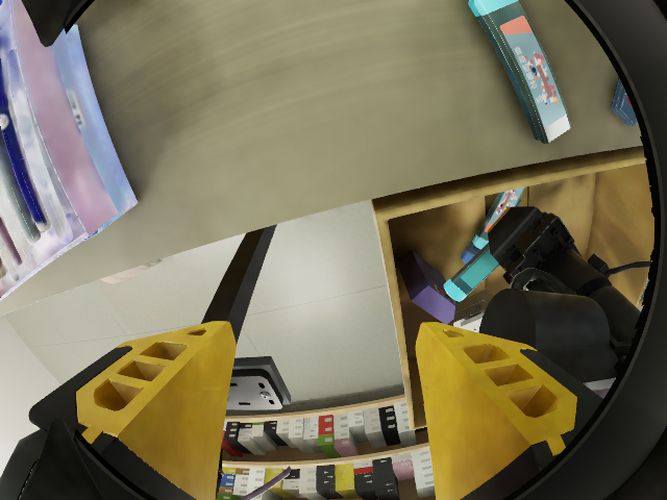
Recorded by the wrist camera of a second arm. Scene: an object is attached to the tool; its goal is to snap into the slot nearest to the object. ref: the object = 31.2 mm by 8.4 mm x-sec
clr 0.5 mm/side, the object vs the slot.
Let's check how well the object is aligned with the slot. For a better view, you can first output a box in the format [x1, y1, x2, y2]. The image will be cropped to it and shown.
[410, 230, 520, 340]
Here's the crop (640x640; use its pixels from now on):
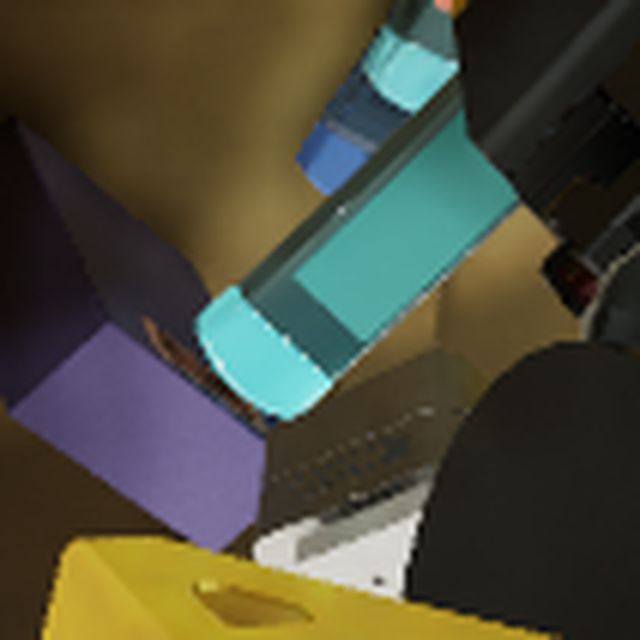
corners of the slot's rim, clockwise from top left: [152, 325], [245, 399], [260, 428], [166, 355]
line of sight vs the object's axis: 78°
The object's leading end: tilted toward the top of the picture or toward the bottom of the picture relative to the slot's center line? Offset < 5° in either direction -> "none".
none
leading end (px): [231, 383]
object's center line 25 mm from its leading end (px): [323, 299]
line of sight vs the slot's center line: 77°
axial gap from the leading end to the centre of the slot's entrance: 3 mm
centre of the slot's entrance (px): [207, 378]
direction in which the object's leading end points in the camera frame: [-0.62, 0.69, 0.37]
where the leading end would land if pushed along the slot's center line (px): [221, 392]
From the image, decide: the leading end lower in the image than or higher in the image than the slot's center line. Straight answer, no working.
lower
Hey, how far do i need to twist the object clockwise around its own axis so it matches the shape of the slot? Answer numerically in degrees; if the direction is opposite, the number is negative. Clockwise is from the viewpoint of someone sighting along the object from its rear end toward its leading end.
-7
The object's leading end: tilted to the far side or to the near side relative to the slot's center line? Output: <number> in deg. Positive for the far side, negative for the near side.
0
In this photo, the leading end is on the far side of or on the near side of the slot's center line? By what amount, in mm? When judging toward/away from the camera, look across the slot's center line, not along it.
Can't tell exactly from this view: somewhere between 10 mm to the near side and 13 mm to the far side. I'd look again from closer, or from another side.
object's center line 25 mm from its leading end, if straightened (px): [323, 299]
